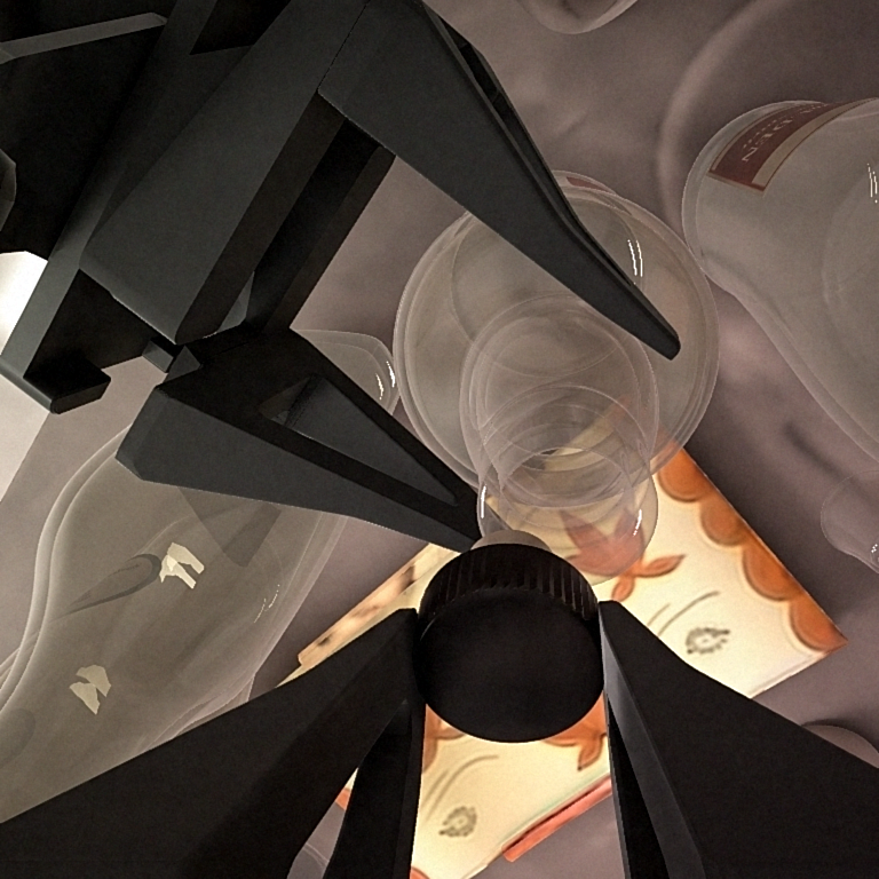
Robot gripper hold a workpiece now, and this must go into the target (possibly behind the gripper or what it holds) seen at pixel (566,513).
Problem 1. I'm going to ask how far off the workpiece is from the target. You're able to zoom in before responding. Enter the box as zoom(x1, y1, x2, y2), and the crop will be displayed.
zoom(360, 270, 830, 740)
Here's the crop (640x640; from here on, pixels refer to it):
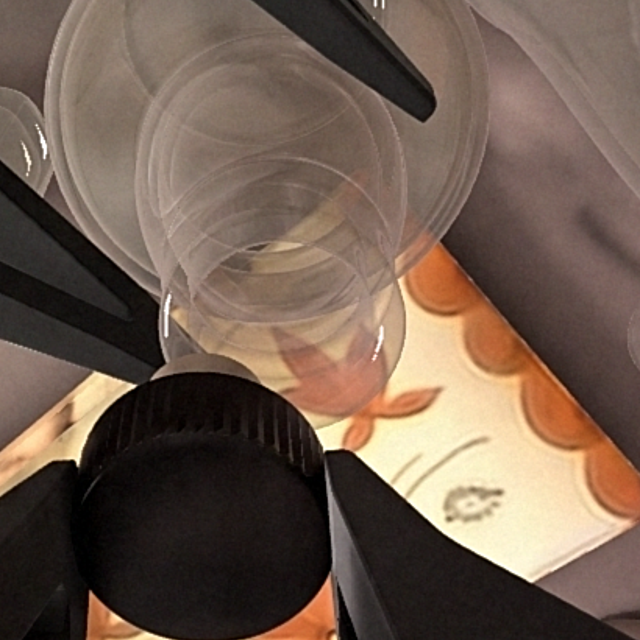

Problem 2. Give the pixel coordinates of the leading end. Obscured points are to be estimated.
(205, 401)

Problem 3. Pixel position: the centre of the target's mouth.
(281, 330)

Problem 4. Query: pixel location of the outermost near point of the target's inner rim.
(281, 243)

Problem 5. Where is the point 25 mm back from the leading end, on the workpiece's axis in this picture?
(201, 532)

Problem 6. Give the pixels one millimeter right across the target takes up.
8.3

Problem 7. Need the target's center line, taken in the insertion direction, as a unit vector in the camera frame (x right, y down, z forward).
[0.10, -0.36, 0.93]

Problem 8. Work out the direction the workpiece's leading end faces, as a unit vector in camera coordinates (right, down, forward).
[0.09, -0.42, 0.90]

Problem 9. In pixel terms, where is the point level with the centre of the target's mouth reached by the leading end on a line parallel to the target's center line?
(205, 397)

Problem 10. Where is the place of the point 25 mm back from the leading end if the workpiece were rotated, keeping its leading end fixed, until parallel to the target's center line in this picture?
(200, 518)

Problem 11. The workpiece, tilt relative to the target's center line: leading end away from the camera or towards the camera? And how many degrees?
towards, 4°

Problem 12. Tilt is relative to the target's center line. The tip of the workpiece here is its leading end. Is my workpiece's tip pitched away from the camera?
No.

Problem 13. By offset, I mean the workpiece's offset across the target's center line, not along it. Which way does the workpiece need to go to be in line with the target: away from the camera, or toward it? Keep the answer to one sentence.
It needs to go toward the camera.

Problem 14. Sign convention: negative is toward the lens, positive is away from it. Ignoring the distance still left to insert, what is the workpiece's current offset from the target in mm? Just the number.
9

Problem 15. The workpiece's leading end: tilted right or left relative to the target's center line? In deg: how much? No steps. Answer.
0°
